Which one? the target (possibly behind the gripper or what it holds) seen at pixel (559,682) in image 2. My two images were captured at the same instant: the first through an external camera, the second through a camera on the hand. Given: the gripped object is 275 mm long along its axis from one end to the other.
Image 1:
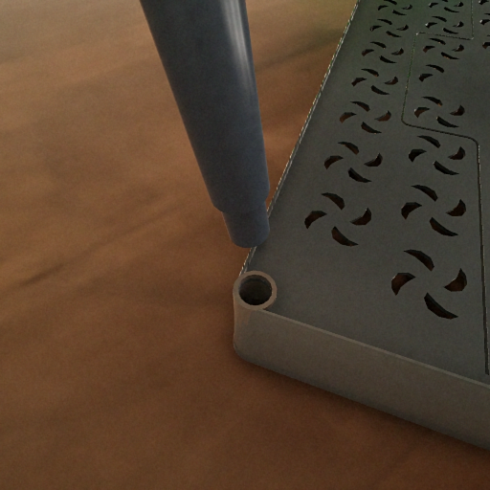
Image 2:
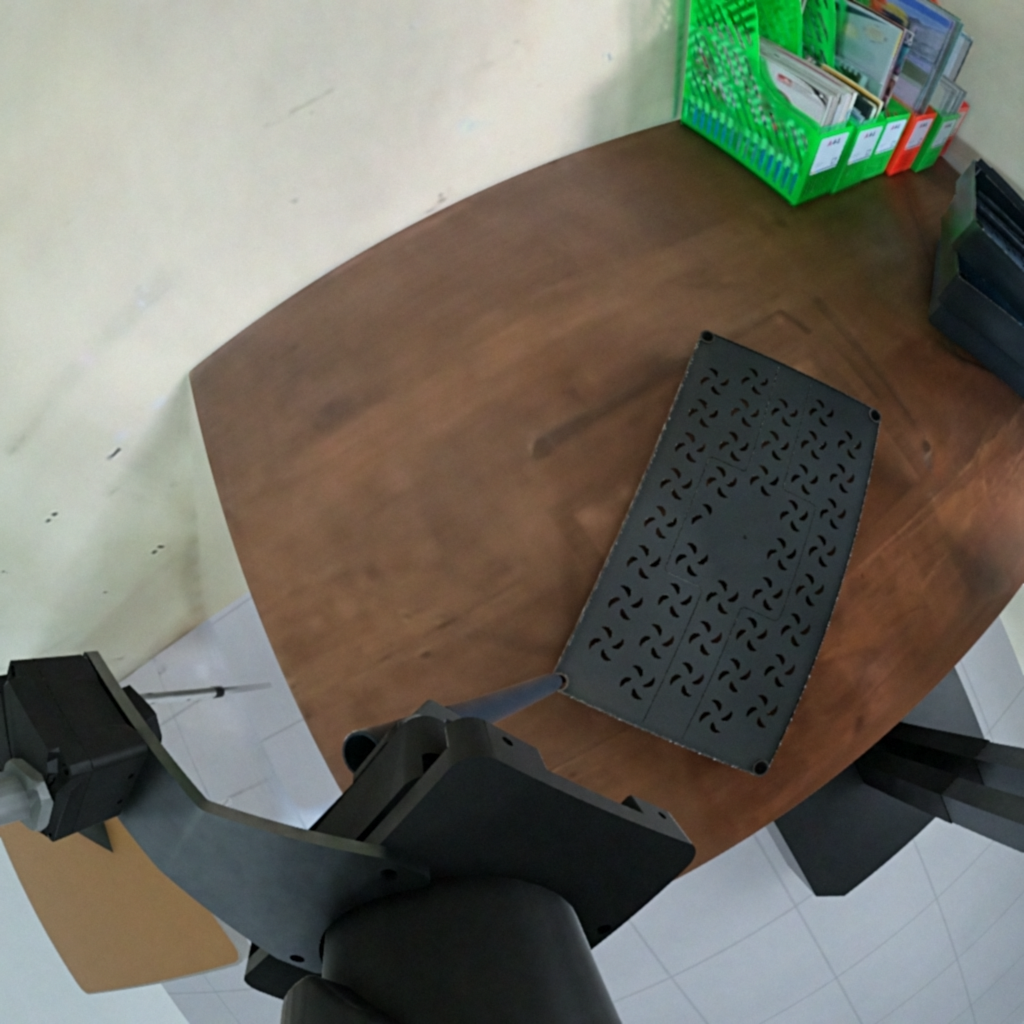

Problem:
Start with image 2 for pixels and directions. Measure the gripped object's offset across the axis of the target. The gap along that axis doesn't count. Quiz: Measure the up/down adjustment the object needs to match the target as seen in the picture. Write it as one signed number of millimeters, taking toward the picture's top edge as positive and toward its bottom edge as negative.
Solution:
-3.4 mm
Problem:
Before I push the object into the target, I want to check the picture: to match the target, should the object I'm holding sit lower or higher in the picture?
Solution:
lower
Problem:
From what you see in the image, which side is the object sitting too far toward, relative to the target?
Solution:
The left
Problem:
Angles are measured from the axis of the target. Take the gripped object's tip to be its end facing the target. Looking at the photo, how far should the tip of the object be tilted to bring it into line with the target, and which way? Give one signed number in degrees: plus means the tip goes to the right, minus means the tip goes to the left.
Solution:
-9°
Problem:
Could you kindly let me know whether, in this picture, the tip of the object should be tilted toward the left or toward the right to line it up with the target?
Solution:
The tip should be tilted toward the left.
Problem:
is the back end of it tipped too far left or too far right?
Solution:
left
